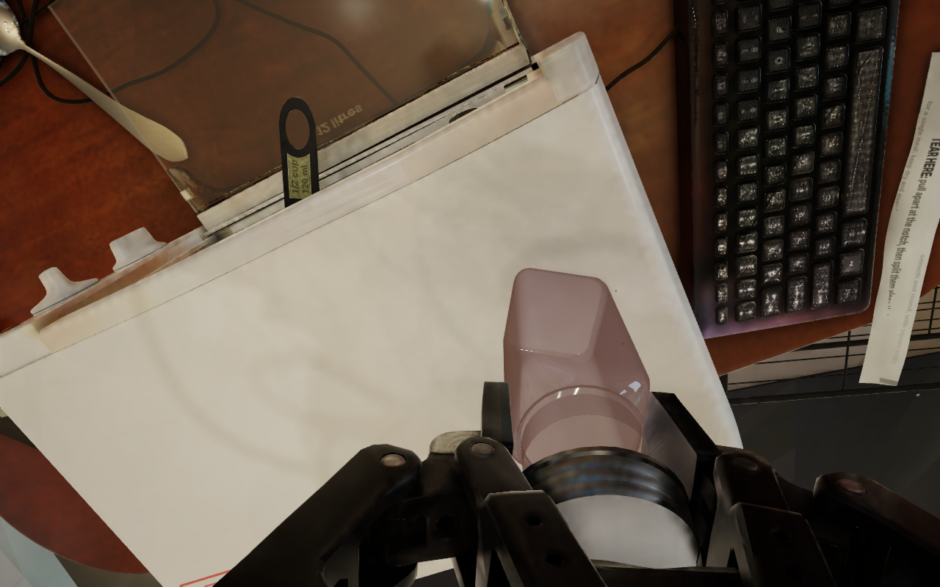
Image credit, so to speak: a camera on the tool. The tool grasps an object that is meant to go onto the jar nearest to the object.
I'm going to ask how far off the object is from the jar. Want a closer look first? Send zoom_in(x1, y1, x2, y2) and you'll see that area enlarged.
zoom_in(430, 217, 800, 587)
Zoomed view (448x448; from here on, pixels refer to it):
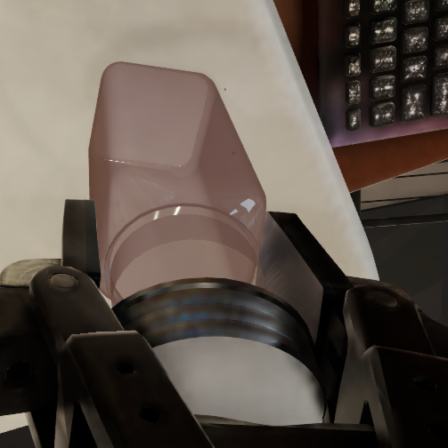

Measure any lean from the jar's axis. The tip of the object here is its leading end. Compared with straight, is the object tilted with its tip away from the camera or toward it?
It's tilted with its tip toward the camera.

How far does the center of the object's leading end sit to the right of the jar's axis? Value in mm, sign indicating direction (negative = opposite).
0

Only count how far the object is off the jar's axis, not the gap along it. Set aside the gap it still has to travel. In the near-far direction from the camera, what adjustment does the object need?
Move it farther from the camera.
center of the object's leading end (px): [197, 358]
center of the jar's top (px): [190, 305]
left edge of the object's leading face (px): [85, 368]
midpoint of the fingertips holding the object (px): [173, 246]
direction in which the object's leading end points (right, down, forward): [0.06, -0.51, 0.86]

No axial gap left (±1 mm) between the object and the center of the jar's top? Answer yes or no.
no
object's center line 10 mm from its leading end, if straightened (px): [203, 398]
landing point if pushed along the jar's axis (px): [183, 270]
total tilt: 8°
